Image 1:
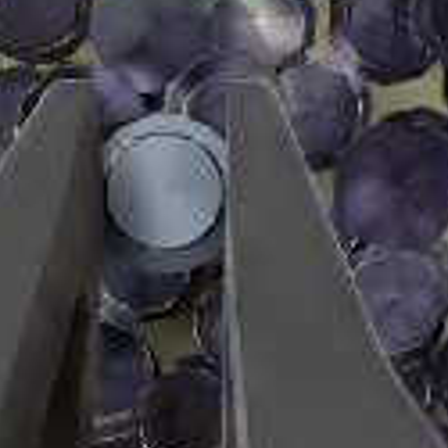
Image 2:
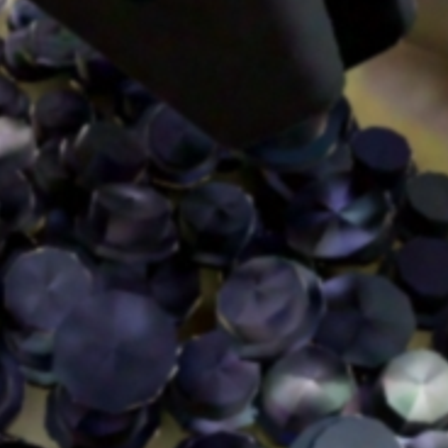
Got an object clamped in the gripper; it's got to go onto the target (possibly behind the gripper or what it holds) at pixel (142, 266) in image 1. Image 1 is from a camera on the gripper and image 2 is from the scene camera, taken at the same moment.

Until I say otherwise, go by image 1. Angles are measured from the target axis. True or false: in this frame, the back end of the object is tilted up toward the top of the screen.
True
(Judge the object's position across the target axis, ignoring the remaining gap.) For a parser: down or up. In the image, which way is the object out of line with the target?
up
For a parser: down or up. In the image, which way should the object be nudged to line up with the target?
down
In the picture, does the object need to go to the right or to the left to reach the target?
It needs to go to the left.
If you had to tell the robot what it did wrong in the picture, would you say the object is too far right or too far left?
I'd say it's too far right.
